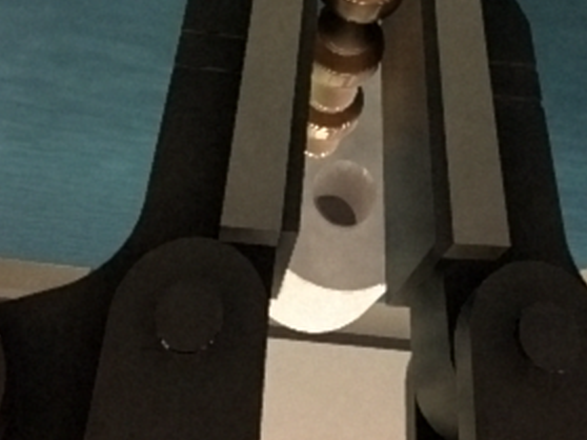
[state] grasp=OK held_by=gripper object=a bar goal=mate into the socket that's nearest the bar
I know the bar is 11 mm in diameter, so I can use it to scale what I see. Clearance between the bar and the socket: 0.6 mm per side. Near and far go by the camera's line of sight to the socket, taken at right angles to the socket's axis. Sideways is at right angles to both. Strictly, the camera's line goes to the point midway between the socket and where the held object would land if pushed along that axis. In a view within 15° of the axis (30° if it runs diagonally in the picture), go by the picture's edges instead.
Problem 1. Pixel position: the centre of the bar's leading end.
(314, 140)
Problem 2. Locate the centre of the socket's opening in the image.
(344, 192)
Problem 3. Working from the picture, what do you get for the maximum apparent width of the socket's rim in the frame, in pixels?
67 px
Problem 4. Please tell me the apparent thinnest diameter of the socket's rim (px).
64 px
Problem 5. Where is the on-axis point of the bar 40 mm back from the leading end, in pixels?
(354, 1)
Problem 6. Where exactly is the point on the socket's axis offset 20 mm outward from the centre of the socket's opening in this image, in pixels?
(363, 156)
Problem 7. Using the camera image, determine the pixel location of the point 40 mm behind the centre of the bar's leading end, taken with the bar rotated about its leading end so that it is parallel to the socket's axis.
(355, 22)
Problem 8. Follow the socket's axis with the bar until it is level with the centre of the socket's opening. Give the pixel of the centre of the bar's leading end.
(300, 183)
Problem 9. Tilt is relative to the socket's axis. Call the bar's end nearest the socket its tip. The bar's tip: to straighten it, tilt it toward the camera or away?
Away, by 4°.
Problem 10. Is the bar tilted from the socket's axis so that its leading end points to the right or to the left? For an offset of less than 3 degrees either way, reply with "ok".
ok
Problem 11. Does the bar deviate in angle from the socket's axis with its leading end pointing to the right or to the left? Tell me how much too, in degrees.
Right, 2 degrees
